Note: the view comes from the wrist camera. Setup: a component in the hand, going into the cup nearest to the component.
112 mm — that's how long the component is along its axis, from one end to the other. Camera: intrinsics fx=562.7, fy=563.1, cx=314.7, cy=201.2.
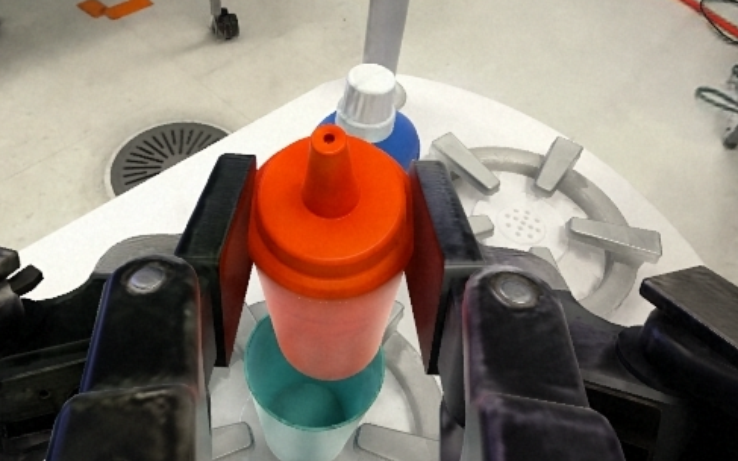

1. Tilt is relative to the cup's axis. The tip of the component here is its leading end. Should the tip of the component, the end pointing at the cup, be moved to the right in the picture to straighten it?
No

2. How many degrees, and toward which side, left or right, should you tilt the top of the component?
2 degrees, right

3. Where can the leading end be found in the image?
[329, 326]

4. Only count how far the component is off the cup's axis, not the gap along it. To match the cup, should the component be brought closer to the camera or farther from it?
Closer

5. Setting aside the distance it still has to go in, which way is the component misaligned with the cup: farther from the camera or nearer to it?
Farther

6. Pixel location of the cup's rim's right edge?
[382, 368]

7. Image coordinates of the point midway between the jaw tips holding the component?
[329, 197]

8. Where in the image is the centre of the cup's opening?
[314, 358]

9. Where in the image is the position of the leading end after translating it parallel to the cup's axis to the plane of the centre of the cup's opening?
[326, 347]

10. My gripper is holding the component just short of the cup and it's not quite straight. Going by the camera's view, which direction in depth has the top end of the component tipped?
Toward the camera

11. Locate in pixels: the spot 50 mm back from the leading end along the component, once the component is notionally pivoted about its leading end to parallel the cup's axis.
[343, 235]

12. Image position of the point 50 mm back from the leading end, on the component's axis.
[329, 274]

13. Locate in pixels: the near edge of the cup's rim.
[304, 426]

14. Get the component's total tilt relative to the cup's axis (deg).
13°
